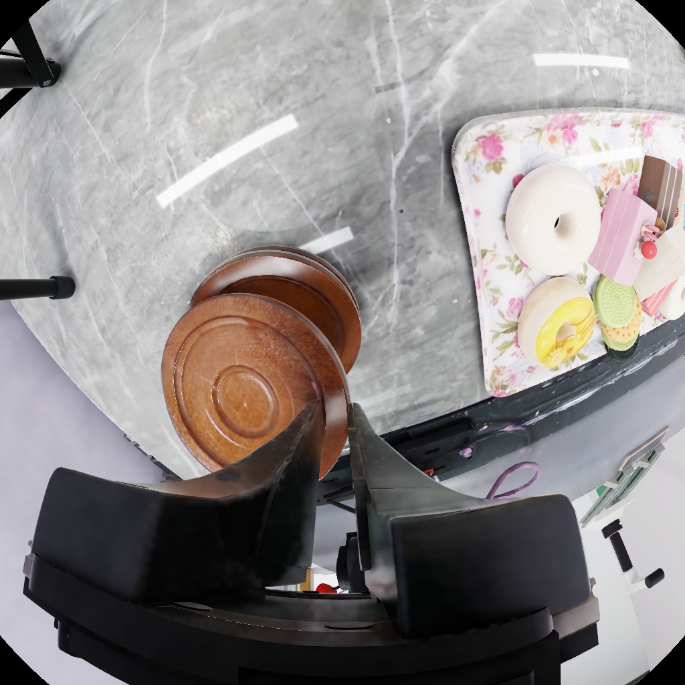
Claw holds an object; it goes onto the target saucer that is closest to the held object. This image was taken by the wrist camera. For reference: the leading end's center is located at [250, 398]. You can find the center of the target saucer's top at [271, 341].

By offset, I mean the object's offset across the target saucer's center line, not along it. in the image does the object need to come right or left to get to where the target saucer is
right
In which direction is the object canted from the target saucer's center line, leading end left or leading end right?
Right
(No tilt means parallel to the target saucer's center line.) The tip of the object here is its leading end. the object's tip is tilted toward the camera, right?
no
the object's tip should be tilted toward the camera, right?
yes
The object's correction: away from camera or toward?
Toward the camera.
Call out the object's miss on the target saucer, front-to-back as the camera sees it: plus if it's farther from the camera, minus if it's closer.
+9.8 mm
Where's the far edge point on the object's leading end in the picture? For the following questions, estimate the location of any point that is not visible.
[227, 467]
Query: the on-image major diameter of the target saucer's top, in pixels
176 px
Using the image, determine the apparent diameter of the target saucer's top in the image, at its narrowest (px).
146 px
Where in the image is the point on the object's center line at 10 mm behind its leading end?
[241, 404]
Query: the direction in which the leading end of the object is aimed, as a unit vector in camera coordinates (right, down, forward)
[0.21, -0.19, 0.96]
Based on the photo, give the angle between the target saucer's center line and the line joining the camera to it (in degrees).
37 degrees
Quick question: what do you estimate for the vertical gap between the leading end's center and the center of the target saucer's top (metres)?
0.0412 m
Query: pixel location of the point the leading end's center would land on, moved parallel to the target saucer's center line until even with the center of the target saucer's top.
[261, 351]
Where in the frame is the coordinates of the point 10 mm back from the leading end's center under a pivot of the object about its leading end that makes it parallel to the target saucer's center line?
[247, 411]
